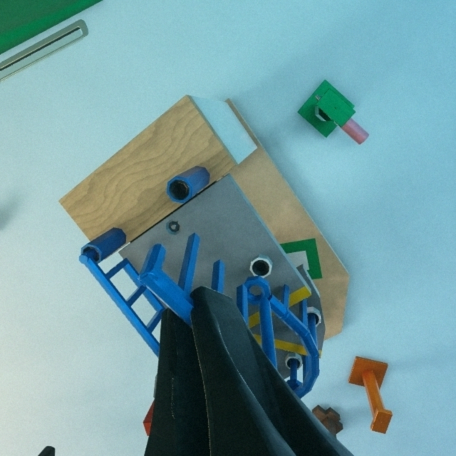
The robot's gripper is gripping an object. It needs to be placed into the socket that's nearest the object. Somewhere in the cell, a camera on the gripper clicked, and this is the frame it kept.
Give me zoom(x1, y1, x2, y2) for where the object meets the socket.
zoom(210, 250, 310, 350)
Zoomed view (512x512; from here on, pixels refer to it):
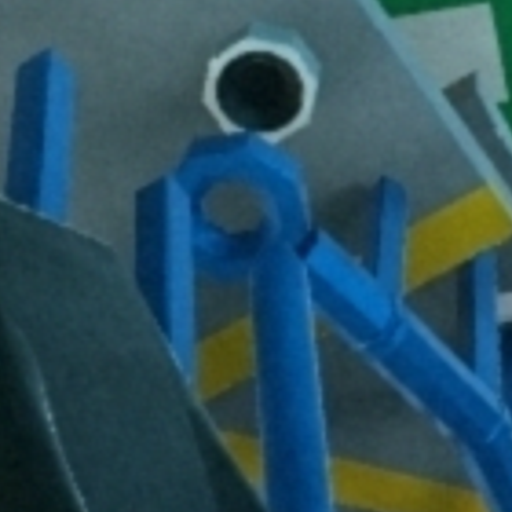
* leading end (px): [275, 248]

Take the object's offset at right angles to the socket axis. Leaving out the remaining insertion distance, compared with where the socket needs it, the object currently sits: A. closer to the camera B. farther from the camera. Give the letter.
A
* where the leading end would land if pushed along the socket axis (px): [284, 194]

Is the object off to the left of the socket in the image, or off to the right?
It's off to the right.

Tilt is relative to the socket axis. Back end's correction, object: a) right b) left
b
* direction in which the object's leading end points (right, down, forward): [0.02, -0.50, 0.87]
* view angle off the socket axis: 27.3°
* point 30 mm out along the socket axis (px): [199, 357]
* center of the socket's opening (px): [231, 216]
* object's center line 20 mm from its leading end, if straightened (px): [258, 348]

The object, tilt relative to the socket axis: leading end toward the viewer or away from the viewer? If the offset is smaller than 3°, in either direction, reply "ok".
toward
